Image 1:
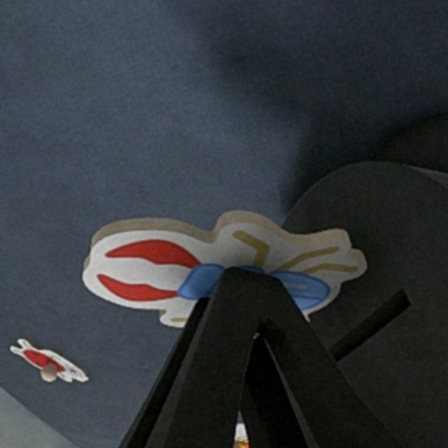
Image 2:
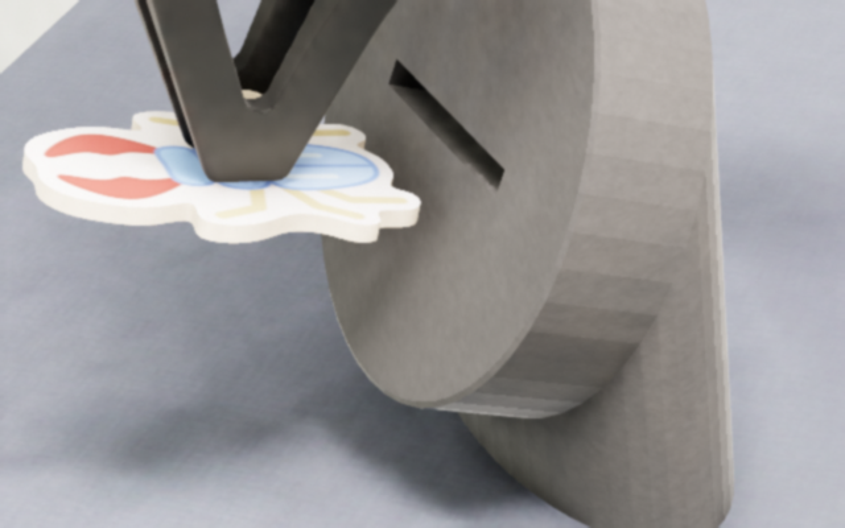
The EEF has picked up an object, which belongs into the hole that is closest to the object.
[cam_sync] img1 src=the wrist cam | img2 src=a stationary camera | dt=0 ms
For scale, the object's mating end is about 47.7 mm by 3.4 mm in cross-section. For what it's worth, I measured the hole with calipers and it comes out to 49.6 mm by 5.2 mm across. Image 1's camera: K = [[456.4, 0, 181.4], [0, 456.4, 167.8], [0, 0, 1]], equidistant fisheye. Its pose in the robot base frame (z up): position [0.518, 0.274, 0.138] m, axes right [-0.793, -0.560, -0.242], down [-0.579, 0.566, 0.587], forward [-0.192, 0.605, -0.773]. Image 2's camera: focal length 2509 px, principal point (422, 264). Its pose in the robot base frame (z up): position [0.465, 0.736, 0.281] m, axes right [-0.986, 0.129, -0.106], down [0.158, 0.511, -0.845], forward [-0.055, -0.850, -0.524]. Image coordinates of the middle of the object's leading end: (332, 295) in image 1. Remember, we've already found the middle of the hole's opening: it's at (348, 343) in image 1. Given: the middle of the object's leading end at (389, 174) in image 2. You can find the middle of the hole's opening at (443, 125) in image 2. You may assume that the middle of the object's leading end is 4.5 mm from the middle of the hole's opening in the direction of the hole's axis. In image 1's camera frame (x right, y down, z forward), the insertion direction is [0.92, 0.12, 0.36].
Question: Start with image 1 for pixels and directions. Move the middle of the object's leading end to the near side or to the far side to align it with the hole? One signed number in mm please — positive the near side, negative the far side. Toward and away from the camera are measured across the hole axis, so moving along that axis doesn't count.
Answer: 0.8
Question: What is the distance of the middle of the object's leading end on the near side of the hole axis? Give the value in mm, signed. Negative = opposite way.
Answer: -0.8
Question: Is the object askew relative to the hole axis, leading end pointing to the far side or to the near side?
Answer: near side
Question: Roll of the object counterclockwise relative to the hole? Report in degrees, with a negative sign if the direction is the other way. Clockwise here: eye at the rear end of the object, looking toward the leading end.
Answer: -0.6
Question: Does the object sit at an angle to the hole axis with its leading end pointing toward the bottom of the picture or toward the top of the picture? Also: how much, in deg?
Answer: 7.9° down
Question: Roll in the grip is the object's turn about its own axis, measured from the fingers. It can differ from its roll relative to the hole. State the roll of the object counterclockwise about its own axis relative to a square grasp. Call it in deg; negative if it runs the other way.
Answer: -0.3
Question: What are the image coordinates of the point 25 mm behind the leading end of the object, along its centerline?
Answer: (252, 284)
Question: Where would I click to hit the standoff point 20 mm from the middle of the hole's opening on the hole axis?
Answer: (290, 350)
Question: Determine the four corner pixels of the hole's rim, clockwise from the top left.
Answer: (299, 370), (402, 286), (411, 305), (304, 385)
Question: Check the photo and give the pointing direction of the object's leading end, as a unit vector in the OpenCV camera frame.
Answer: [0.94, 0.23, 0.26]
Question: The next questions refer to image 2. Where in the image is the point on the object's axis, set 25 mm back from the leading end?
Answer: (259, 174)
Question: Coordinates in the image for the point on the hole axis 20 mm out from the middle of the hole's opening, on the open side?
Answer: (343, 109)
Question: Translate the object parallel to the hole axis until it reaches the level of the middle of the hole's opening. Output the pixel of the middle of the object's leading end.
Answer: (411, 177)
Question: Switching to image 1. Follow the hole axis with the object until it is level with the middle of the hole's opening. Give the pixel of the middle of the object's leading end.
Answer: (343, 294)
